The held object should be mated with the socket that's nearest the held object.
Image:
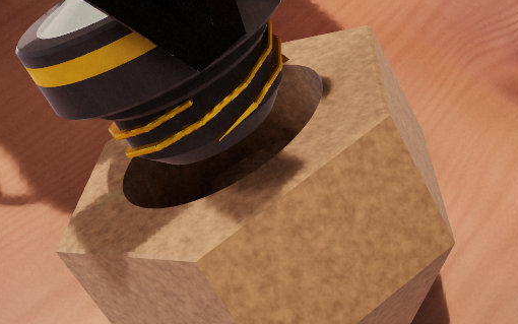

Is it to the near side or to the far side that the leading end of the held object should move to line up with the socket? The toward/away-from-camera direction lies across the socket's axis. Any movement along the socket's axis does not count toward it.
Far side
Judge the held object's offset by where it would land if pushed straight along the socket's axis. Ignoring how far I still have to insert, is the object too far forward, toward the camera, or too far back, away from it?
It's too far forward.
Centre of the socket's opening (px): (219, 130)
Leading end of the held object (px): (216, 123)
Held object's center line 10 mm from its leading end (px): (193, 84)
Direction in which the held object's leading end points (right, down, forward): [0.46, 0.82, 0.35]
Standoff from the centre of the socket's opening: 8.5 mm
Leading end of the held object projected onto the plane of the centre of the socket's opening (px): (236, 155)
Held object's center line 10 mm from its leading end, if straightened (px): (192, 85)
